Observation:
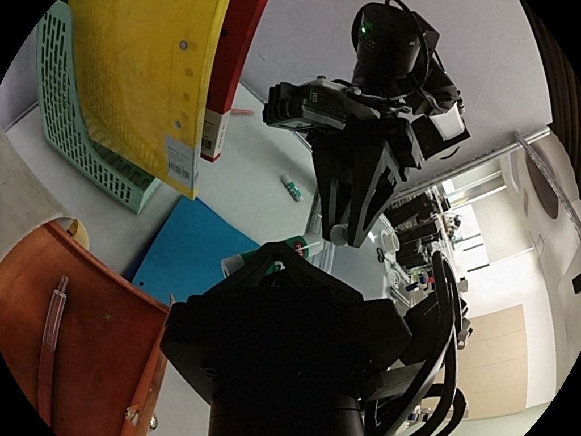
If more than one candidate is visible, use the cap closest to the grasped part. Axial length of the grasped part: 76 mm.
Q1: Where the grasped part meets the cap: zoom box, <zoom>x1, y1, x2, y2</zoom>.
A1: <zoom>280, 170, 380, 270</zoom>
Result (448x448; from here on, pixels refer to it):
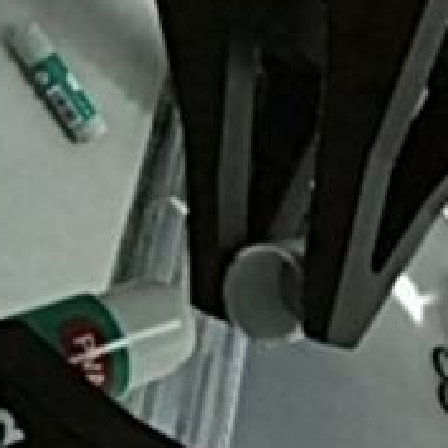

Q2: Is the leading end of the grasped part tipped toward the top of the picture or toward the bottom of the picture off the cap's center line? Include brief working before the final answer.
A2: Leading end at (168, 320)
10 mm back along its center line: (123, 337)
If it were straight, that would be at (131, 329)
The difference has a component of 6.8 px toward the bottom of the picture
At about 5.84 px/mm, that's 6.8 / 5.84 = 1.2 mm
Its tail end leans asin(1.2 / 10) = 7° that way, so its leading end points toward the top of the picture
Final answer: Up

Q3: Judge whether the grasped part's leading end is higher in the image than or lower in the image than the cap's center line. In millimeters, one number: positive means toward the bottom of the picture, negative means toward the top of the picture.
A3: 0.7

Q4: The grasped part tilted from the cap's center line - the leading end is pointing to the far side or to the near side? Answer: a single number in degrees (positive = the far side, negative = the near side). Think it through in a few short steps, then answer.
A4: If it were straight, the grasped part would be seen about 40° from end-on
It's seen about 54° from end-on
Its tail end leans 54 - 40 = 14° to the far side, so its leading end points to the near side
Final answer: -14

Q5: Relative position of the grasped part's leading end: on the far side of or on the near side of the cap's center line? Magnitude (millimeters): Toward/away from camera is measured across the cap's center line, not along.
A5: Far side, 7.8 mm

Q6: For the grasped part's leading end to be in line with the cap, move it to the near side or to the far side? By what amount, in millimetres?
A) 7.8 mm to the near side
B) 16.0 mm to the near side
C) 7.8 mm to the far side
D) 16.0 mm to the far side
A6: A

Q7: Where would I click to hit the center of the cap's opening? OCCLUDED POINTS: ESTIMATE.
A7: (264, 295)

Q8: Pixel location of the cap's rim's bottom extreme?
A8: (275, 341)

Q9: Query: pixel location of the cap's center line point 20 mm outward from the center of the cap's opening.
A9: (201, 309)

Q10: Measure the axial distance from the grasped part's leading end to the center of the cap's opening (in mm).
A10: 20.1 mm

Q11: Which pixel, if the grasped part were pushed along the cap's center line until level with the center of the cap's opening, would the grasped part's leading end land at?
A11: (233, 306)

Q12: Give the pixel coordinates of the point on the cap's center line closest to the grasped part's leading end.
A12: (201, 309)
